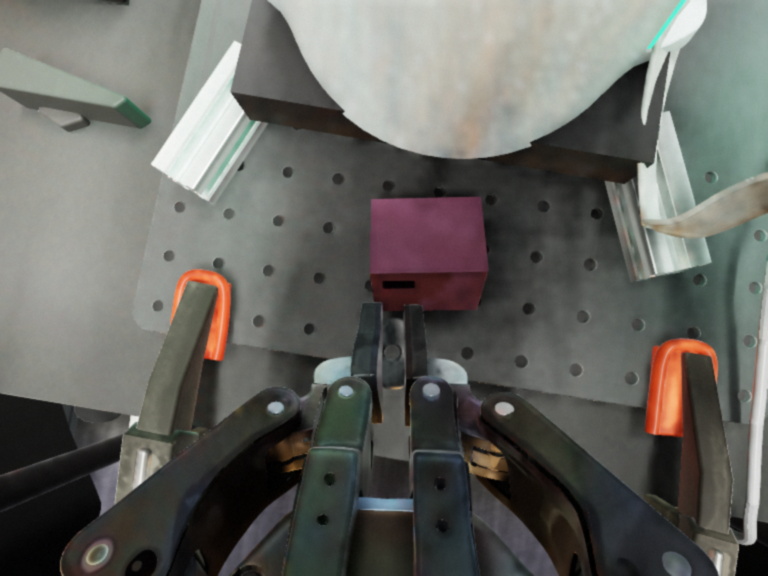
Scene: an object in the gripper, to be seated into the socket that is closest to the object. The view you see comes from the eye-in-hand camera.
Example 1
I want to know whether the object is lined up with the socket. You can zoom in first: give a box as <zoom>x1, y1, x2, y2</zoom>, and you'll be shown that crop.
<zoom>270, 250, 470, 450</zoom>
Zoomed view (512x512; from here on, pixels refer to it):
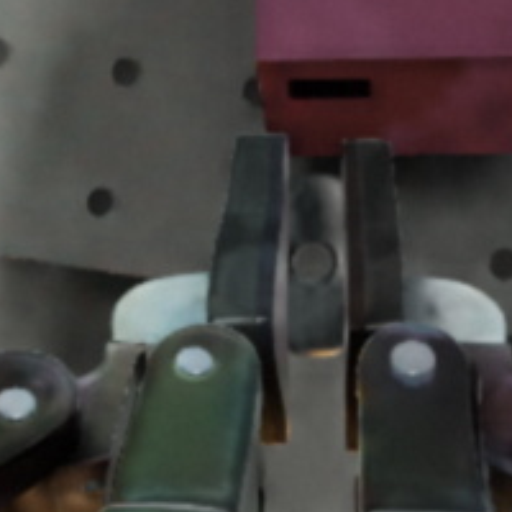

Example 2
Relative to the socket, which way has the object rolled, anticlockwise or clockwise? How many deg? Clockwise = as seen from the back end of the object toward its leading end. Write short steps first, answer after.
Across its leading end, its midline runs from [278, 177] to [346, 176]
Matched to the socket, that would run from [278, 177] to [346, 176]
So it's rolled about 0°
Answer: 0°

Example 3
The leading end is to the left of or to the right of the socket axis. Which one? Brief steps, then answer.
Leading end at [312, 177], socket at [329, 89]
Gap along the axis ≈ 19.7 mm
Pushed straight in, it lands at [312, 58]
Its miss has a component of 16.7 px to the left
Scale that way ≈ 6.4 px/mm
Offset = 16.7 / 6.4 = 2.6 mm
Answer: left

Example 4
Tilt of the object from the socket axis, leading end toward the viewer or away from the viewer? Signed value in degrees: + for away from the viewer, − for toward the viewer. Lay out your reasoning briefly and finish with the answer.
If it were straight, the object would be seen about 66° from end-on
It's seen about 75° from end-on
Its back end leans 75 - 66 = 9° away from the viewer, so its leading end points toward the viewer
Answer: -9

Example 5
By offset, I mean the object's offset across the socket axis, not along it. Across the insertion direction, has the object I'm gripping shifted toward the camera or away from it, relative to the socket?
It has shifted toward the camera.

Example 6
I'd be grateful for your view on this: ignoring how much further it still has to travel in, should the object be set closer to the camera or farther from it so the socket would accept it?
farther

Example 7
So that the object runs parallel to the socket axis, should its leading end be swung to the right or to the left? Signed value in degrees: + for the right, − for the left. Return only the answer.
0
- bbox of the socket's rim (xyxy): [286, 78, 371, 99]
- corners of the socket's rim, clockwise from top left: [286, 79], [371, 78], [370, 97], [288, 99]
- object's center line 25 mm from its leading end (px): [313, 351]
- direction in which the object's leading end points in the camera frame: [0.00, -0.94, 0.33]
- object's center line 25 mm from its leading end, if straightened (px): [312, 346]
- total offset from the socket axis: 10.3 mm
